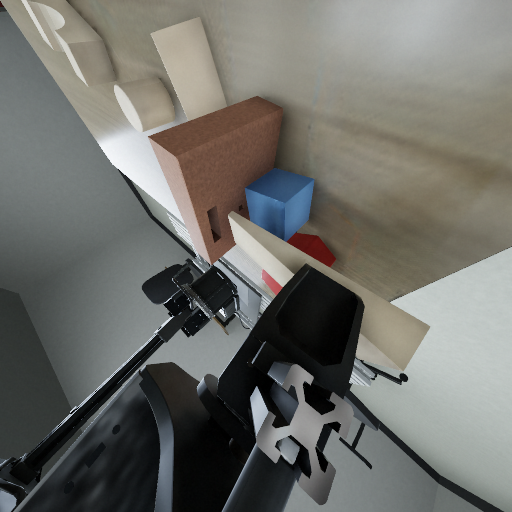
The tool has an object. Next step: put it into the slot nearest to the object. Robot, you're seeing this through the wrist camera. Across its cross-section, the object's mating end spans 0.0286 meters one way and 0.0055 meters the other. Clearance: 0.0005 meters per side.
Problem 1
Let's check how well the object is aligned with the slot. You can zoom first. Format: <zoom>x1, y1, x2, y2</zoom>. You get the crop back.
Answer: <zoom>120, 120, 390, 390</zoom>
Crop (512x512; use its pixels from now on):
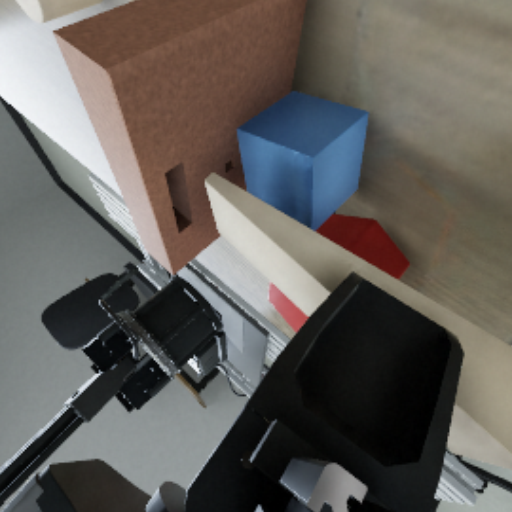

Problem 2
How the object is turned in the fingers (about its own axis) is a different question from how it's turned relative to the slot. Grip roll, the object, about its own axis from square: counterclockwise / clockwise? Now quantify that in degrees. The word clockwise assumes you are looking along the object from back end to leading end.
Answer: counterclockwise, 7.6°

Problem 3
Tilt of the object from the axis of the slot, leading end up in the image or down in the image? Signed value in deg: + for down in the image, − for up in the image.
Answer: +0.9

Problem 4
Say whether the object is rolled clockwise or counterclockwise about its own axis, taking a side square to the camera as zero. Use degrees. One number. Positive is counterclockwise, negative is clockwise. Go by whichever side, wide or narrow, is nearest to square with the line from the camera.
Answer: -20.2

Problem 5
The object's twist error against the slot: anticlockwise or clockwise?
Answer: The twist error is anticlockwise.

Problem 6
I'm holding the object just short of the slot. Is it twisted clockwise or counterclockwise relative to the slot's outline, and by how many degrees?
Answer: Counterclockwise, 8.4 degrees.

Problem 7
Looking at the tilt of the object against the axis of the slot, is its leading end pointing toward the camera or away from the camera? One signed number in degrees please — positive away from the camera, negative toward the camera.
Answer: -0.6

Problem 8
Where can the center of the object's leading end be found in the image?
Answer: (215, 205)

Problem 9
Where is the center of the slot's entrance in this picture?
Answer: (180, 201)

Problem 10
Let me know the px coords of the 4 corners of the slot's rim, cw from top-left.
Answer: (164, 173), (182, 161), (192, 222), (178, 233)

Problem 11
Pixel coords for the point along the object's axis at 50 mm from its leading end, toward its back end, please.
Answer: (354, 311)

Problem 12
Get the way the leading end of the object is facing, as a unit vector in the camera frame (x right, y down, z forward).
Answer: [-0.76, -0.60, 0.27]

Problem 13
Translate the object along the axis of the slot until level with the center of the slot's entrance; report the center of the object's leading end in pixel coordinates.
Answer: (189, 184)
